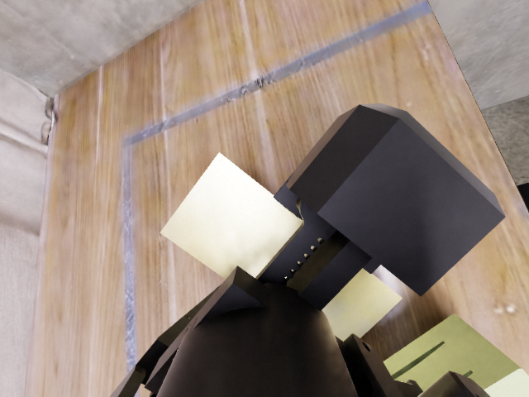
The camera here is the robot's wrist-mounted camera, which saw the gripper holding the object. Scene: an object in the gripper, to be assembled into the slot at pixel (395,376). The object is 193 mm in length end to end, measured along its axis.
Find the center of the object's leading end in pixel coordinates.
(369, 329)

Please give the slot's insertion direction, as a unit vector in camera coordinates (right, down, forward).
[0.69, 0.72, 0.07]

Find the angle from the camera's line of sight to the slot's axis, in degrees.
39

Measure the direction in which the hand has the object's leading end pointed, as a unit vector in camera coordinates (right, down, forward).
[0.78, 0.61, 0.11]

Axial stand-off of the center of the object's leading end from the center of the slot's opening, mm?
6.8 mm

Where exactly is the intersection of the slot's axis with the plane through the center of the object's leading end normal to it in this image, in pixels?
(389, 369)

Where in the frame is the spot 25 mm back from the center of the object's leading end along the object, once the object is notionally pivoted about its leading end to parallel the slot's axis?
(350, 310)

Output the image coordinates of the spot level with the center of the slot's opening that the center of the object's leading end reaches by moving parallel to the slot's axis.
(374, 335)

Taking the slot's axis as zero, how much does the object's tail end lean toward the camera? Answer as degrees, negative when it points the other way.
1

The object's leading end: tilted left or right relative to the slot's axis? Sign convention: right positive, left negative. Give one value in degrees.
9

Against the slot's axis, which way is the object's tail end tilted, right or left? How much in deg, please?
9° left

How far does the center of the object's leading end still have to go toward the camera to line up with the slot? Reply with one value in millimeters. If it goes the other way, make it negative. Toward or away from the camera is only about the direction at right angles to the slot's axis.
33.5

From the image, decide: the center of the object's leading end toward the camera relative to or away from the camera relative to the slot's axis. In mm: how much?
33.5 mm away
